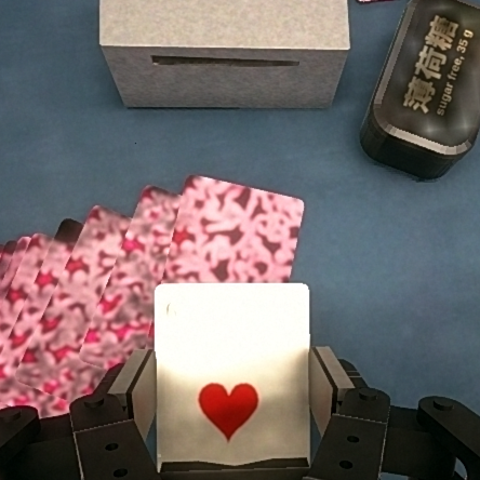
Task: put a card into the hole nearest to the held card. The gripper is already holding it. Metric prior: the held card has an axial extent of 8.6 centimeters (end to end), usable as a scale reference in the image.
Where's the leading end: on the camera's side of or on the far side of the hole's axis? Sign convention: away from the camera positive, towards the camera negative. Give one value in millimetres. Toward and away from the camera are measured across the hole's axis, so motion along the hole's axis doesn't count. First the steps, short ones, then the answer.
Leading end at (232,283), hole at (226,62)
Gap along the axis ≈ 95.7 mm
Pushed straight in, it lands at (226,43)
Its miss has a component of 19.9 px towards the camera
Scale that way ≈ 1.93 px/mm
Offset = 19.9 / 1.93 = 10.3 mm
Answer: -10.3
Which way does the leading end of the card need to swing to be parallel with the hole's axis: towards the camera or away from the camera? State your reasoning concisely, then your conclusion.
If it were straight, the card would be seen about 76° from end-on
It's seen about 84° from end-on
Its tail end leans 84 - 76 = 8° away from the camera, so its leading end points towards the camera
Answer: Away
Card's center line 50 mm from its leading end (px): (234,419)
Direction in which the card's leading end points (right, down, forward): [-0.01, -1.00, -0.04]
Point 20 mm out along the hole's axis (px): (227,108)
